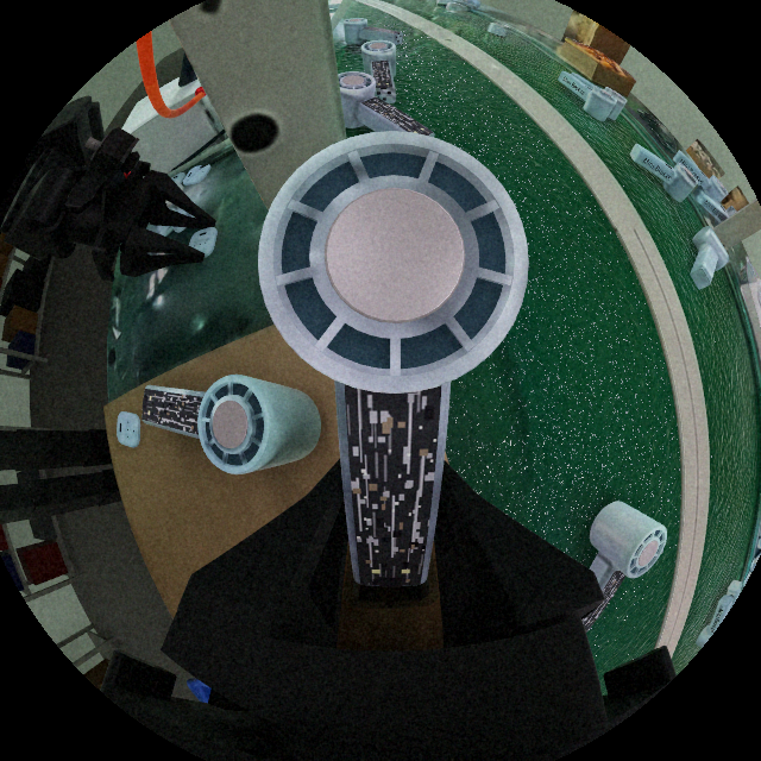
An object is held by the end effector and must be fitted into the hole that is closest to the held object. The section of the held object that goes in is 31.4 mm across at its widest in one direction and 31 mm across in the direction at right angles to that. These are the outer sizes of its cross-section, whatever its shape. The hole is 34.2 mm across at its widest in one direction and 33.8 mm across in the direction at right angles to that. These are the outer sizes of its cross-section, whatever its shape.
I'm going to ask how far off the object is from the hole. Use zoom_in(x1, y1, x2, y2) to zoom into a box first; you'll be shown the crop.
zoom_in(180, 240, 600, 660)
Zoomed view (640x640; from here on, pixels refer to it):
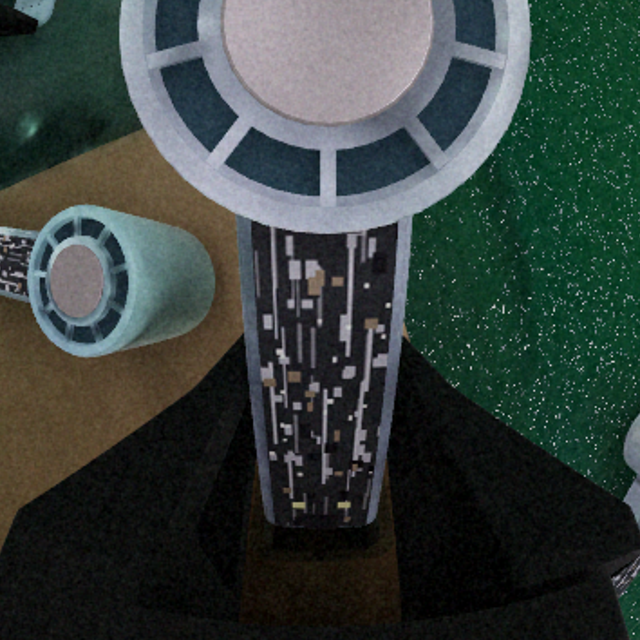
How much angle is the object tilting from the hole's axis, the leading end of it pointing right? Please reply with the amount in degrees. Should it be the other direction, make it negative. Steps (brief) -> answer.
Leading end at [320, 486]
50 mm back along its center line: [322, 354]
If it were straight, that would be at [320, 345]
The difference has a component of 1.7 px right
At about 4.3 px/mm, that's 1.7 / 4.3 = 0.4 mm
Its tail end leans asin(0.4 / 50) = 0° that way
So: 0
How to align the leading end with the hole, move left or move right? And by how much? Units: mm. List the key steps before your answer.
Leading end at [320, 486], hole at [321, 508]
Gap along the axis ≈ 10.7 mm
Pushed straight in, it lands at [320, 508]
Its miss has a component of 0.8 px left
Scale that way ≈ 3.25 px/mm
Offset = 0.8 / 3.25 = 0.2 mm
So: right, 0.2 mm
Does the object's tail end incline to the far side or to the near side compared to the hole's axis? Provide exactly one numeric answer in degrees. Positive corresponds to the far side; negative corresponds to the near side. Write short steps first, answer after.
Leading end at [320, 486]
50 mm back along its center line: [322, 354]
If it were straight, that would be at [320, 345]
The difference has a component of 7.7 px to the near side
At about 2.17 px/mm, that's 7.7 / 2.17 = 3.5 mm
Its tail end leans asin(3.5 / 50) = 4° that way, so its leading end points to the far side
So: -4
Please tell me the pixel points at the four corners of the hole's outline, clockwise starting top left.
[269, 470], [370, 469], [382, 547], [261, 550]
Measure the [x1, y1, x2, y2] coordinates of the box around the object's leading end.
[262, 448, 378, 527]
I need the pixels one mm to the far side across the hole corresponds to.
2.4
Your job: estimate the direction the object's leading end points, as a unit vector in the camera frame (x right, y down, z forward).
[0.01, 0.96, 0.29]
